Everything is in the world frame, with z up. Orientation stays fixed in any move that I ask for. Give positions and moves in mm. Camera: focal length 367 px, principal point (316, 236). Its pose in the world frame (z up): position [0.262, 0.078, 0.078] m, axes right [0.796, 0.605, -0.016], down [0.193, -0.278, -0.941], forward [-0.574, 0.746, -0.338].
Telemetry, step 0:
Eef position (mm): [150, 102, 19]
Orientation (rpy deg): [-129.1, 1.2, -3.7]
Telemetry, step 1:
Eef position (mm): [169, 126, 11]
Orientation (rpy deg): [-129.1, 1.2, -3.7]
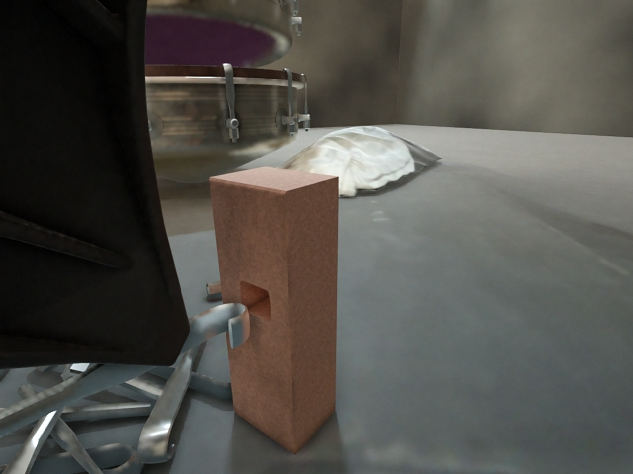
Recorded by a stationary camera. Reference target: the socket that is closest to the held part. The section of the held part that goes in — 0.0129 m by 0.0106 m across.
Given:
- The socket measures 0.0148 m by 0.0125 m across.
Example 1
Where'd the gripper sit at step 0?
[150, 102, 19]
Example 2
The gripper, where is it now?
[169, 126, 11]
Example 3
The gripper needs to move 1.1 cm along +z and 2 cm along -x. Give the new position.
[149, 126, 22]
